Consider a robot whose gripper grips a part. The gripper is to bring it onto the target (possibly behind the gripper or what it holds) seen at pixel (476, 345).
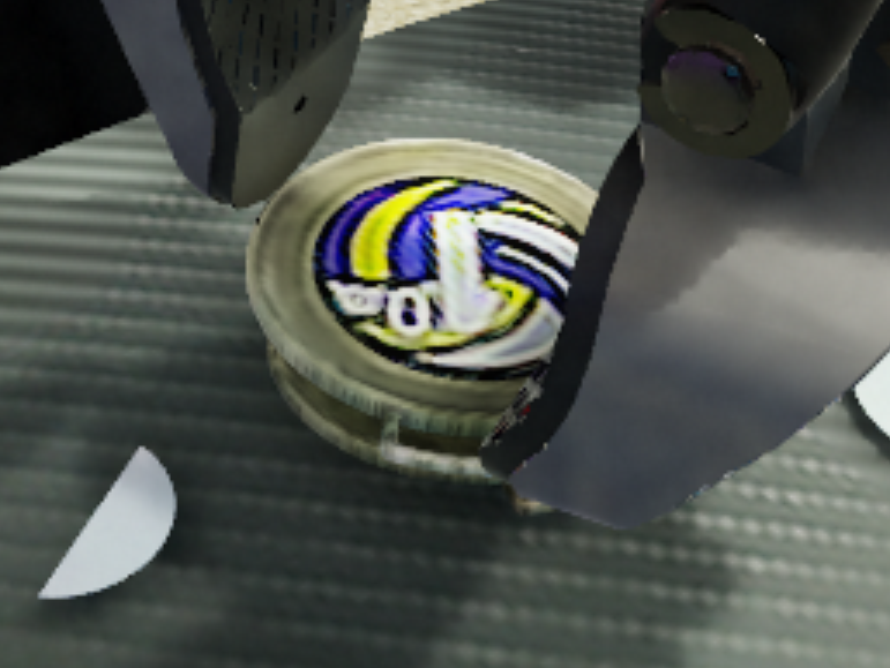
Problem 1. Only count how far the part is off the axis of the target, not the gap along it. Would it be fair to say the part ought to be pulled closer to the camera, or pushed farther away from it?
pushed
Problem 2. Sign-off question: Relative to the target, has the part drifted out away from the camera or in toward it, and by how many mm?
In toward the camera, 4.9 mm
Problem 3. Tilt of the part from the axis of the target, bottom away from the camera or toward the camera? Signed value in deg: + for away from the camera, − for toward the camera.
6.1
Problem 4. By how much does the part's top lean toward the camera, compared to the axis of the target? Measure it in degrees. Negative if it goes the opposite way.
6.1
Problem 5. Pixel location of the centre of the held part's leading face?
[459, 296]
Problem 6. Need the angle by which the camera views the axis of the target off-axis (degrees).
51.0°
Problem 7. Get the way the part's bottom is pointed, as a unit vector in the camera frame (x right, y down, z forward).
[0.00, 0.56, 0.83]
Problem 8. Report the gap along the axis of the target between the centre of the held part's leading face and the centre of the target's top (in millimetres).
9.6 mm
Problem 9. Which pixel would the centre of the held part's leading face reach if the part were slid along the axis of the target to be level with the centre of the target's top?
[451, 374]
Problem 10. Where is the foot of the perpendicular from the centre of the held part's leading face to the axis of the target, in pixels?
[485, 268]
